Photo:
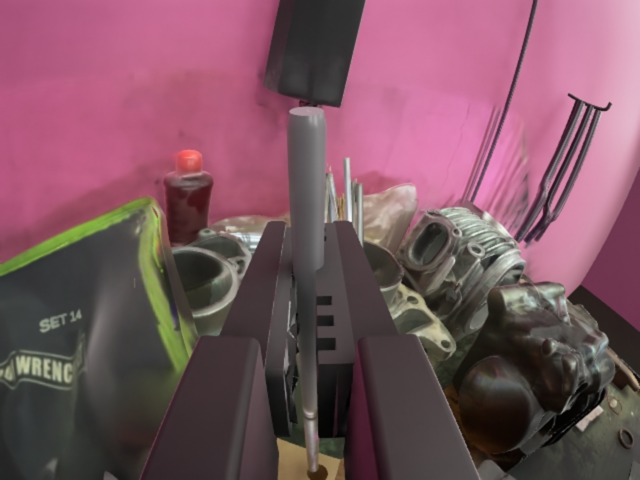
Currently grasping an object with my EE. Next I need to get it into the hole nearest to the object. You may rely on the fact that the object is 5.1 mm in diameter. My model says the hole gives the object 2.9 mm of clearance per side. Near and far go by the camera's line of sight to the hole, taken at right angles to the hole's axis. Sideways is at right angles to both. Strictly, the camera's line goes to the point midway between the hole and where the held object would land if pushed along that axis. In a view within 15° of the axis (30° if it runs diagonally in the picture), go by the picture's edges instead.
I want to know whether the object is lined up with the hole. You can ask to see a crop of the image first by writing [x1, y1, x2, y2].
[270, 380, 370, 480]
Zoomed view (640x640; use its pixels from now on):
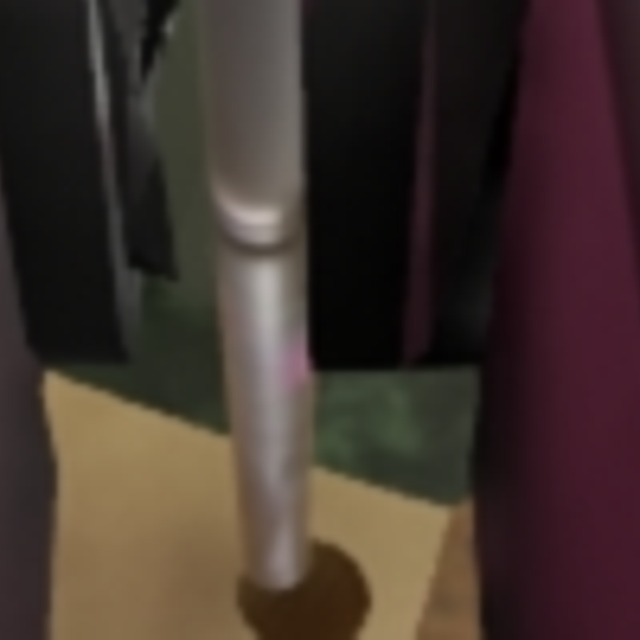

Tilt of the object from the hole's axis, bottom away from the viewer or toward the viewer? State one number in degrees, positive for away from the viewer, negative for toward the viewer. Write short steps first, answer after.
Bottom at (276, 563)
50 mm back along its center line: (270, 387)
If it were straight, that would be at (436, 292)
The difference has a component of 152.3 px toward the viewer
At about 14.46 px/mm, that's 152.3 / 14.46 = 10.5 mm
Its upper end leans asin(10.5 / 50) = 12° that way, so its bottom points away from the viewer
Answer: +12

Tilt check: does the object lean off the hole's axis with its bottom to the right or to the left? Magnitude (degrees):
Right, 6°

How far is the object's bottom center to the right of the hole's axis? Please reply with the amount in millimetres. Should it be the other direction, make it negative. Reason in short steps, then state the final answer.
Bottom at (276, 563), hole at (304, 596)
Gap along the axis ≈ 7.9 mm
Pushed straight in, it lands at (257, 594)
Its miss has a component of 40.2 px to the left
Scale that way ≈ 12.23 px/mm
Offset = 40.2 / 12.23 = 3.3 mm
Answer: -3.3

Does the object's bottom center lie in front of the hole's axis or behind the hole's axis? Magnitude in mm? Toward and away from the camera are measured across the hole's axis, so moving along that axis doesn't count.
In front, 1.9 mm

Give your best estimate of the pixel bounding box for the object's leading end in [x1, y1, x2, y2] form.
[243, 534, 309, 593]

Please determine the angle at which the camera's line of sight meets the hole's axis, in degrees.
22°

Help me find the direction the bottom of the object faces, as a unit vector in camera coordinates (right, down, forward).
[-0.01, 0.79, 0.62]

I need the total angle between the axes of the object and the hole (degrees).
14°
